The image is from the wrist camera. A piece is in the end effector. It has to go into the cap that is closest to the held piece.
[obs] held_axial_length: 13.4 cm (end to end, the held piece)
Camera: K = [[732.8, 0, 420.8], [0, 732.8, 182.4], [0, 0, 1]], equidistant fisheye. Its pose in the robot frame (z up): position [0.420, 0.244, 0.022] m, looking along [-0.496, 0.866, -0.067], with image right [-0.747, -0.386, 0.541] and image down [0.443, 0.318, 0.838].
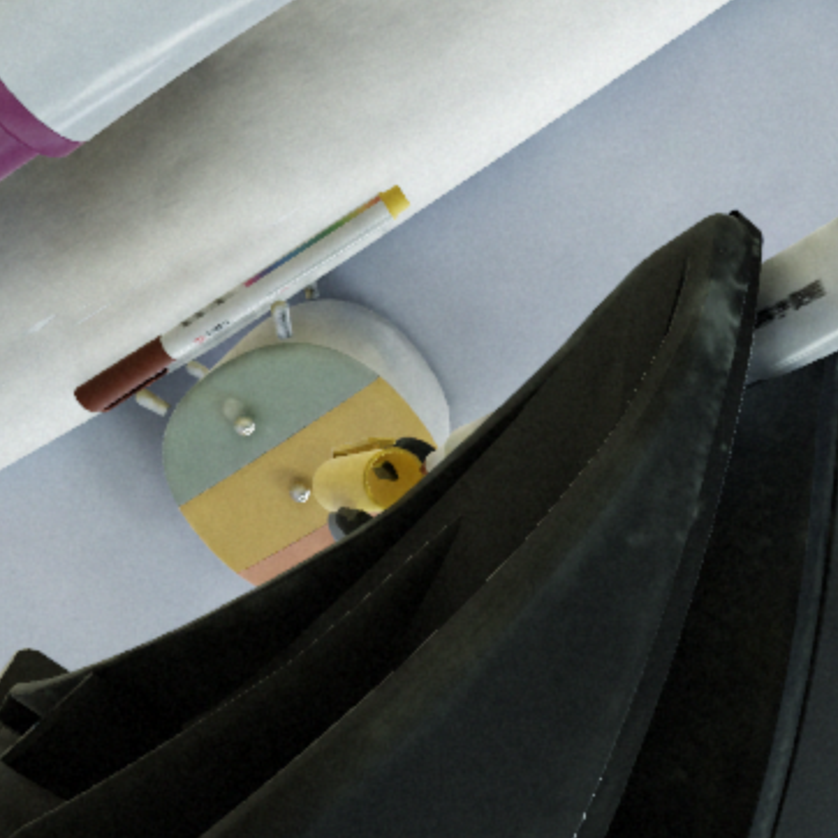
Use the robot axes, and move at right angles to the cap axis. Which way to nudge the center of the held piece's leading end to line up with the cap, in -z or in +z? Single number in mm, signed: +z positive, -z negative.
-0.5
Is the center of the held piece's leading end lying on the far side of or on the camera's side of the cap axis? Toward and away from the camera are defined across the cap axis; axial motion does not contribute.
far side
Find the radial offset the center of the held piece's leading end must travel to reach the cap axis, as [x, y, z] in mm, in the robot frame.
[2.7, 0.1, -0.5]
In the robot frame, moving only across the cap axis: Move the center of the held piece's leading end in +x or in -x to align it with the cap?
+x
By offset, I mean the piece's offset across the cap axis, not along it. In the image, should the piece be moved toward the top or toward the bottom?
Bottom
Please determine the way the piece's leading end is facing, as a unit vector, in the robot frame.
[0.23, 0.97, 0.10]
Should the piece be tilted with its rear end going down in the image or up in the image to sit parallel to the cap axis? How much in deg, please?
6 deg down
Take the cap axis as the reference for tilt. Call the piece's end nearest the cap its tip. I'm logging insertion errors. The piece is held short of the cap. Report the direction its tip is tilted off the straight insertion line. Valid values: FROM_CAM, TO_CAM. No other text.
TO_CAM
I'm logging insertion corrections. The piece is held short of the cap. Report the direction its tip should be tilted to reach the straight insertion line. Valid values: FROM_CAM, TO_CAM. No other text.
FROM_CAM
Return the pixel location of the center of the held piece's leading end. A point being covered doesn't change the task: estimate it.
(422, 470)
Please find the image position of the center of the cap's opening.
(395, 479)
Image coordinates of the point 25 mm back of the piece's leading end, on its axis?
(517, 434)
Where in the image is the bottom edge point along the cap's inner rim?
(399, 507)
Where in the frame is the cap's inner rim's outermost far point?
(422, 475)
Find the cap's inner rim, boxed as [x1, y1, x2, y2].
[367, 451, 422, 507]
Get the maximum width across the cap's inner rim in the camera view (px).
56
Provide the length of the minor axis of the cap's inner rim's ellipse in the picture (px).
54
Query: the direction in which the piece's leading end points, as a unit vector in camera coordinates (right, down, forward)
[-0.49, 0.49, 0.72]
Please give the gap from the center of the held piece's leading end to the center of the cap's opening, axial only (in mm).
6.6
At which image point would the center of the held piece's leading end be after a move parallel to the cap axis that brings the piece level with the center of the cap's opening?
(409, 472)
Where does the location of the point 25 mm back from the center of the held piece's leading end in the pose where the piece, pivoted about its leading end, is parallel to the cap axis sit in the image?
(487, 459)
